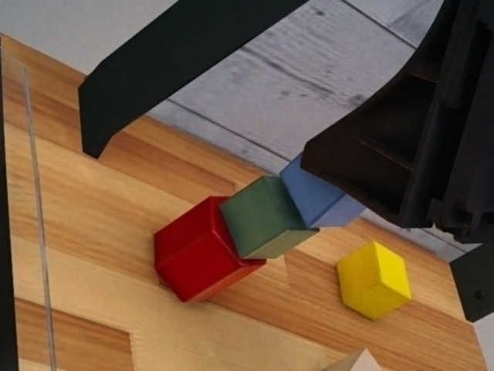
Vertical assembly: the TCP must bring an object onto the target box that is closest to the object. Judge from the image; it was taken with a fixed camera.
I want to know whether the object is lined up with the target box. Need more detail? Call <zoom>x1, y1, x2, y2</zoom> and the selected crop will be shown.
<zoom>190, 140, 340, 290</zoom>
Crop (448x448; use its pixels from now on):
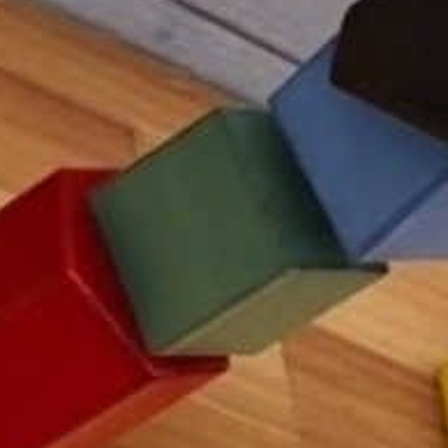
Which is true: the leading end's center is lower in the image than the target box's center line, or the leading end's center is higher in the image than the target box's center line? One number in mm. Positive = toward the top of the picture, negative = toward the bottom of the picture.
-3.8
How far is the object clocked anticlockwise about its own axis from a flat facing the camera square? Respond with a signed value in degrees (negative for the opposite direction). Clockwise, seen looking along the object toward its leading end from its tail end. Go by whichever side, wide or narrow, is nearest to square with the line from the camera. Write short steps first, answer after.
Across its leading end, its midline runs from [322, 100] to [409, 263]
Square to the camera, that would run from [299, 108] to [432, 254]
So it's rolled about 25° clockwise
Answer: -25
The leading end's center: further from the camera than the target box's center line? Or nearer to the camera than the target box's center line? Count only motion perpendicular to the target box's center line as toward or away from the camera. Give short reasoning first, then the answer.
Leading end at [365, 181], target box at [308, 188]
Gap along the axis ≈ 7.5 mm
Pushed straight on, it lands at [329, 203]
Its miss has a component of 9.5 px further from the camera
Scale that way ≈ 3.07 px/mm
Offset = 9.5 / 3.07 = 3.1 mm
Answer: further
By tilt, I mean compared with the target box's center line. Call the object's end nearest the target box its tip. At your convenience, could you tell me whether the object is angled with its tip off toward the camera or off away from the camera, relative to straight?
Away
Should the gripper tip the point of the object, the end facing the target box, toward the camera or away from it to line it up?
Toward the camera
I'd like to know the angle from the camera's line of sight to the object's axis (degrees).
58°
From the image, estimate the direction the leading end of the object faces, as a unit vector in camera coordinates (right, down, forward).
[-0.60, 0.58, 0.55]
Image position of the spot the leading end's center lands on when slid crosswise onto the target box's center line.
[344, 165]
